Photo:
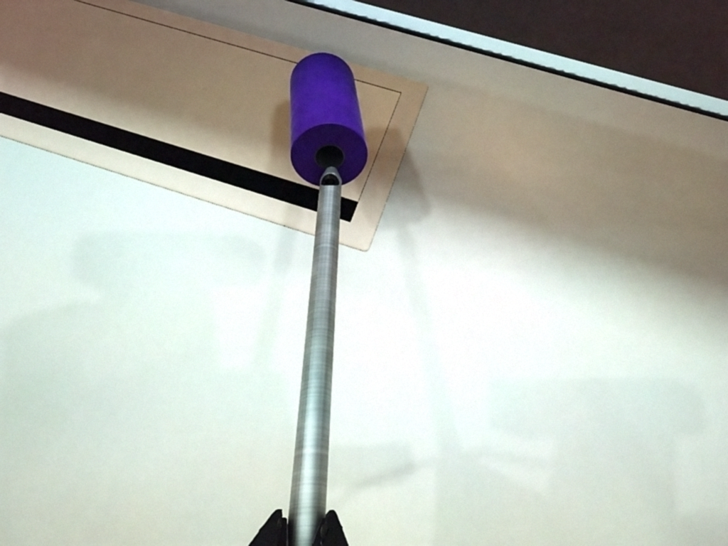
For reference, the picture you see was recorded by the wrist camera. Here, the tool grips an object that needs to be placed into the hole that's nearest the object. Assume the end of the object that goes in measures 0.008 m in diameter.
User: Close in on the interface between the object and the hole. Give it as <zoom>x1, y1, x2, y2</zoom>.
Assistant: <zoom>290, 120, 390, 220</zoom>
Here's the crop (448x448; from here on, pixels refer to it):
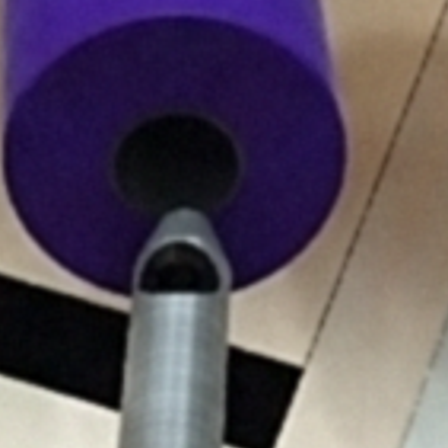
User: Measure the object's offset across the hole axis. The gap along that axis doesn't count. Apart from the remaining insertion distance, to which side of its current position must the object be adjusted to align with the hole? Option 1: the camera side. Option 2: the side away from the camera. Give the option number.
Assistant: 1
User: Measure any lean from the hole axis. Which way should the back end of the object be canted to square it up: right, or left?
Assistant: It should be canted right.
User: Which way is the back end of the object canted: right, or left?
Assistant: It's canted left.
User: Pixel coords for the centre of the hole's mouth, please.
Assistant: (176, 167)
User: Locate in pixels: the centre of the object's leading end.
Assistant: (185, 228)
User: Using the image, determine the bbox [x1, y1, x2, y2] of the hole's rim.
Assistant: [114, 114, 238, 218]
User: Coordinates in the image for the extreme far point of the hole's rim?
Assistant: (181, 218)
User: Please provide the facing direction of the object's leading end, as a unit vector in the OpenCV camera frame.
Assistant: [0.00, -0.76, 0.65]
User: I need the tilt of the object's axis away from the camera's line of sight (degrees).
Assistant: 38°
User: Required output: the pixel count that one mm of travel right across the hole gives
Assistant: 11.8
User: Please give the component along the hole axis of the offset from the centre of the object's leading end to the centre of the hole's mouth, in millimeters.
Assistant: 5.4 mm
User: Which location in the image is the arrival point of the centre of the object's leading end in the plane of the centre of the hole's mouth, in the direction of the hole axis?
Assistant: (182, 190)
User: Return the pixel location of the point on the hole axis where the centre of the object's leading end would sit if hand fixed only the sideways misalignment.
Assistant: (180, 206)
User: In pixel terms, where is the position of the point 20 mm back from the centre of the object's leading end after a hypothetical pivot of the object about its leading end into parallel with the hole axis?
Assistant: (201, 387)
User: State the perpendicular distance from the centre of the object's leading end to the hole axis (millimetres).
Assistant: 2.4 mm
